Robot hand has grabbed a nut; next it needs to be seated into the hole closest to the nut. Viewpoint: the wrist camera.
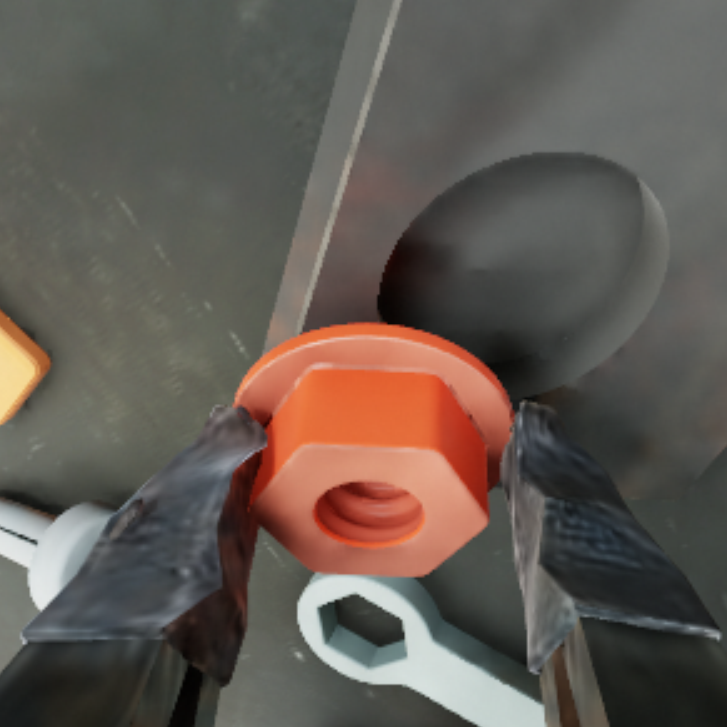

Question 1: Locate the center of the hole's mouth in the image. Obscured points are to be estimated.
(525, 294)
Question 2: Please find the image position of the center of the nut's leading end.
(375, 429)
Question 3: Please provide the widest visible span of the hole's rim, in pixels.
308
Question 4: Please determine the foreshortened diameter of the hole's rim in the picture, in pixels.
229
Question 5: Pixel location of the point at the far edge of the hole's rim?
(546, 391)
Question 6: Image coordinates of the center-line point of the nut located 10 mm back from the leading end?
(371, 492)
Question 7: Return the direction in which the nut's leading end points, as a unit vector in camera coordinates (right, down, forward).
[0.00, -0.75, 0.66]
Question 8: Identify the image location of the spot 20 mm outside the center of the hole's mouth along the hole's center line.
(578, 404)
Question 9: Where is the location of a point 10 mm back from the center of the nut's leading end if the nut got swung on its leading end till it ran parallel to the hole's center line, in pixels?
(389, 491)
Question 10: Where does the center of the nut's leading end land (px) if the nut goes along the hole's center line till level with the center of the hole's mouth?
(363, 376)
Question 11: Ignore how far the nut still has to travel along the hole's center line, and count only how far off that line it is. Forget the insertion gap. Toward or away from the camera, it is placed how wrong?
Too far away from the camera
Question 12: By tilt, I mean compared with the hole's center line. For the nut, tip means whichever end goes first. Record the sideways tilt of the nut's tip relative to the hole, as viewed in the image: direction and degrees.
Right, 11.7°
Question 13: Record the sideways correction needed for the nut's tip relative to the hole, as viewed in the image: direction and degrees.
Left, 11.7°
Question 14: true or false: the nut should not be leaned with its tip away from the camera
true
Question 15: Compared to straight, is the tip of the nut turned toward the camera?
No
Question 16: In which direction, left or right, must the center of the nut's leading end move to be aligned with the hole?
Right
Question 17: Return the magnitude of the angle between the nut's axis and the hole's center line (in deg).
12.2
